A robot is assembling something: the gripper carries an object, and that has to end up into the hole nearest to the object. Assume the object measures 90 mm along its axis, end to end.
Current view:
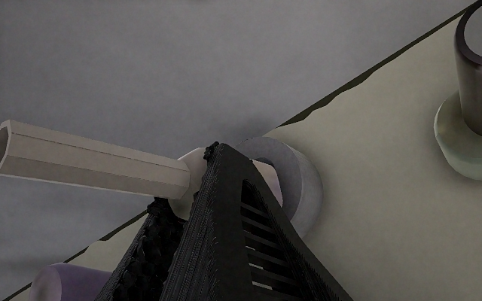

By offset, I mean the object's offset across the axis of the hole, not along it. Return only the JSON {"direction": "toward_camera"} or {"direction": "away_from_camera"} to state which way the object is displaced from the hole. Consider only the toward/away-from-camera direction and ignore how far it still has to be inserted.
{"direction": "toward_camera"}
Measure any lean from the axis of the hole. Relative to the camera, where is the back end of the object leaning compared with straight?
Away from the camera
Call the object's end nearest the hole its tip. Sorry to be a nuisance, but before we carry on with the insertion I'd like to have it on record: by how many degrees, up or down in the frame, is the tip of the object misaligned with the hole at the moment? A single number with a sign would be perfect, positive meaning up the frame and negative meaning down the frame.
+4°
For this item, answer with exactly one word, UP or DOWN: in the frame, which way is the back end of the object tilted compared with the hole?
DOWN
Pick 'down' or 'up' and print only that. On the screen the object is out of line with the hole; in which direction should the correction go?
up
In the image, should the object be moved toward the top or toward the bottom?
Top
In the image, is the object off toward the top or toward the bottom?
Bottom
